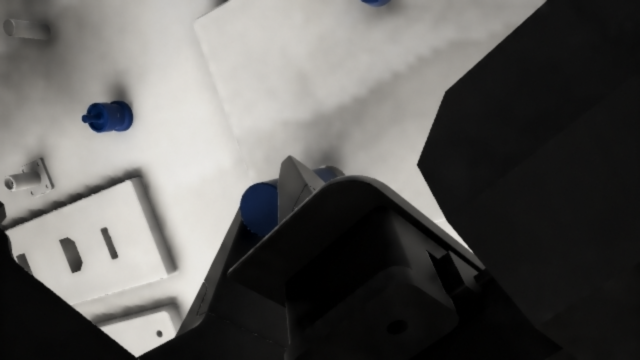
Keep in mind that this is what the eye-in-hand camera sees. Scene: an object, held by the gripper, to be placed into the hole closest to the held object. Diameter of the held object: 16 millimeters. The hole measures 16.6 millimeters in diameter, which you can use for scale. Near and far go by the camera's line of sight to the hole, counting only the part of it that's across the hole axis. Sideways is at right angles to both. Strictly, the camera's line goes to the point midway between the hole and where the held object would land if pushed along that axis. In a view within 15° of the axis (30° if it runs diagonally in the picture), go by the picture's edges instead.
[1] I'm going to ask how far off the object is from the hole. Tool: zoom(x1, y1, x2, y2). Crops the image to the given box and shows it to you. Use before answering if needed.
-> zoom(230, 120, 380, 270)
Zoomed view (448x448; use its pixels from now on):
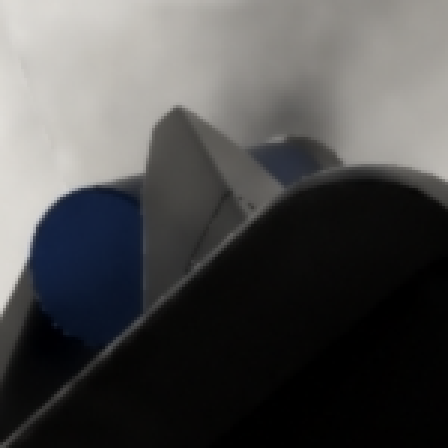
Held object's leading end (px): [278, 204]
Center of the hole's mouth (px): [294, 200]
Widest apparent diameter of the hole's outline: 131 px
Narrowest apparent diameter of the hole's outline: 120 px
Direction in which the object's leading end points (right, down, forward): [0.36, -0.11, 0.93]
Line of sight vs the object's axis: 22°
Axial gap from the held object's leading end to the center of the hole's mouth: 1.1 mm
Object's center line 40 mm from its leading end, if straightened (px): [144, 281]
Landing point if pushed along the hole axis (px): [280, 202]

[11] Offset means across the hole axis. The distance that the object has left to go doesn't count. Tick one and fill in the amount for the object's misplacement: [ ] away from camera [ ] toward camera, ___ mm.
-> Away from camera, 1.8 mm
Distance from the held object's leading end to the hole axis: 1.9 mm
